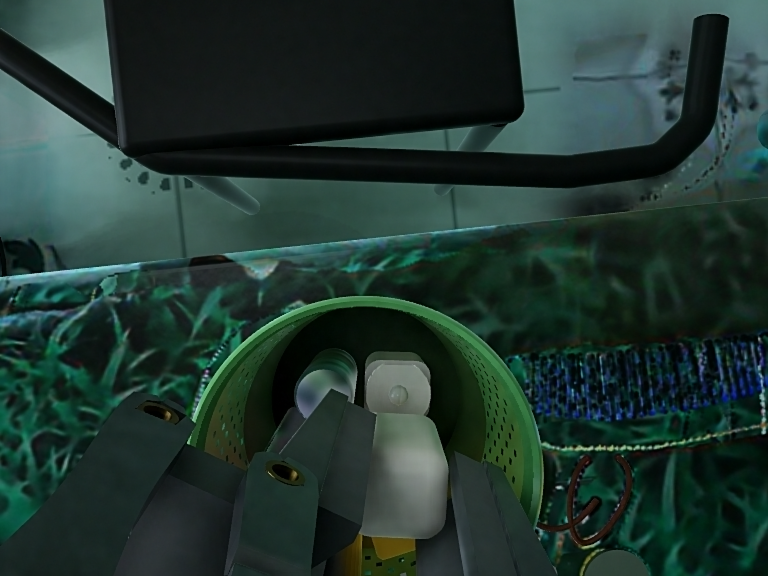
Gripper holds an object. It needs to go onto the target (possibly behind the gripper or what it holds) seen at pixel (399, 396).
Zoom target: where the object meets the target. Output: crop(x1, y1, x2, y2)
crop(290, 380, 460, 550)
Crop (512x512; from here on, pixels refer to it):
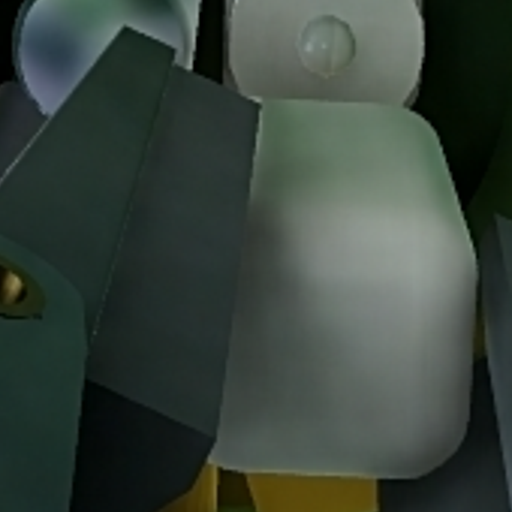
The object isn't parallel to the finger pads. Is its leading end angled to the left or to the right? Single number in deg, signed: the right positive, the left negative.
0
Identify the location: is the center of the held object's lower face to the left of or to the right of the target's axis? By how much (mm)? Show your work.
Leading end at [316, 213], target at [328, 50]
Gap along the axis ≈ 30.8 mm
Pushed straight on, it lands at [305, 140]
Its miss has a component of 23.5 px to the left
Scale that way ≈ 9.75 px/mm
Offset = 23.5 / 9.75 = 2.4 mm
So: 2.4 mm left
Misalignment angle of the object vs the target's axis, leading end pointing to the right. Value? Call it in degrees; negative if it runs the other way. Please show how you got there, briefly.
Leading end at [316, 213]
30 mm back along its center line: [324, 327]
If it were straight, that would be at [332, 314]
The difference has a component of 8.7 px to the left
At about 13.72 px/mm, that's 8.7 / 13.72 = 0.6 mm
Its back end leans asin(0.6 / 30) = 1° that way, so its leading end points to the right
So: 1
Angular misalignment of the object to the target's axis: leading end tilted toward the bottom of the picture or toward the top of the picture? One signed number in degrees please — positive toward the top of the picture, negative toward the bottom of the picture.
2
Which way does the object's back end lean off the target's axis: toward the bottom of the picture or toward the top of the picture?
Down
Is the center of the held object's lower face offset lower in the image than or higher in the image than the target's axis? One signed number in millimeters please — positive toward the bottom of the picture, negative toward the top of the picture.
9.1
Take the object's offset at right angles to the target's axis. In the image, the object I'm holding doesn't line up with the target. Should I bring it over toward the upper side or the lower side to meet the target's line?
upper
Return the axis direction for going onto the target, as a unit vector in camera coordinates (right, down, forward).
[-0.02, -0.01, 1.00]
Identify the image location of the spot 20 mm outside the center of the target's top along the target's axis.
[338, 86]
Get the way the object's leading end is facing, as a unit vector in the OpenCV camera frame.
[0.00, -0.04, 1.00]
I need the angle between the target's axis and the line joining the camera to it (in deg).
10
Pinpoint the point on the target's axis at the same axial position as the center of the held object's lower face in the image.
[344, 109]
